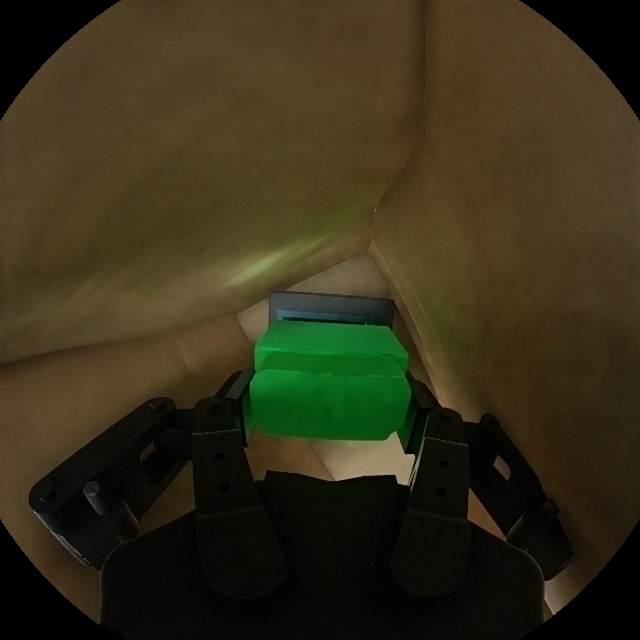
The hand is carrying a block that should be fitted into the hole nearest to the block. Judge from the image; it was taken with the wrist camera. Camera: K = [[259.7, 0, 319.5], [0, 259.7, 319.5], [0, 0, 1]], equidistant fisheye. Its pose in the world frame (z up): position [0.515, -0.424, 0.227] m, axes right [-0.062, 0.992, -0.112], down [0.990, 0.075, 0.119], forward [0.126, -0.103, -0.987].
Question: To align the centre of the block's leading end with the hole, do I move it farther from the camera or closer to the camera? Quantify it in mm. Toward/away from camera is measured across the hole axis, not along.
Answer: 8 mm farther
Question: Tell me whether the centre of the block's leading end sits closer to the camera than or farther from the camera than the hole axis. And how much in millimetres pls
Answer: 8 mm closer
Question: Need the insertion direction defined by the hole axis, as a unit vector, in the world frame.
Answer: [0.00, 0.00, -1.00]
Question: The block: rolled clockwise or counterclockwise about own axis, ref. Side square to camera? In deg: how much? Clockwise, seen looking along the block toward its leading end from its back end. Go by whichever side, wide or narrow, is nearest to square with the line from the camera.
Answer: 3.4 degrees clockwise
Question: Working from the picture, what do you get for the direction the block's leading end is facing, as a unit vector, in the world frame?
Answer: [-0.15, -0.09, -0.98]
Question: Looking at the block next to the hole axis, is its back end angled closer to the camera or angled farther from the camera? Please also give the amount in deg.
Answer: 7.5 degrees farther
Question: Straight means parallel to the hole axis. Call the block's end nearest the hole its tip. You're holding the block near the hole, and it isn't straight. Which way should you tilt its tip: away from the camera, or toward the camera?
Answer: away
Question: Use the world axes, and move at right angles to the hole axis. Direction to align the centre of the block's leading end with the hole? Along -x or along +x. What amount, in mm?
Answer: 6 mm +x
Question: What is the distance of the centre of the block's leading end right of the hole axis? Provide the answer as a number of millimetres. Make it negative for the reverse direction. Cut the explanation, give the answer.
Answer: +6
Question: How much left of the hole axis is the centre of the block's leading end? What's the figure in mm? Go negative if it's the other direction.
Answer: -6
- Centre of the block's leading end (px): (327, 372)
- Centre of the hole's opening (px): (321, 359)
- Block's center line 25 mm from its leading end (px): (327, 397)
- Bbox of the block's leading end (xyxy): [273, 319, 388, 416]
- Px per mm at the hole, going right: 1.3
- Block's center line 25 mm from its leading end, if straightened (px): (323, 389)
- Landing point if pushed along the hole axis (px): (333, 352)
